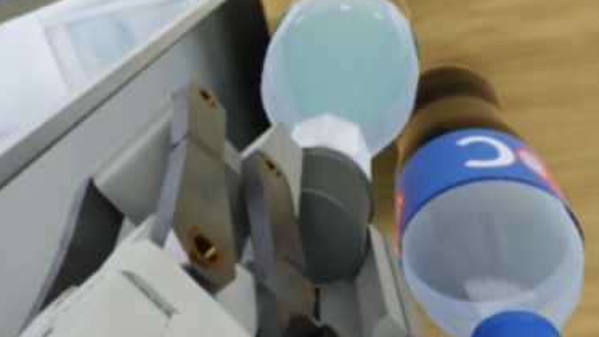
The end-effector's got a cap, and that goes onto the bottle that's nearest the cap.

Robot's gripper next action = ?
Tilt the cap's rear end 4° right and 3° away from the camera, pivoting on its leading end. Move the cap 5.0 mm towards the camera. Then slide it straight on.
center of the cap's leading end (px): (317, 199)
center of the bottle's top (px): (322, 182)
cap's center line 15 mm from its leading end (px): (309, 221)
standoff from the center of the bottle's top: 3.0 mm
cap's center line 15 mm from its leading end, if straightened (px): (312, 224)
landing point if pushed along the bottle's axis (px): (318, 194)
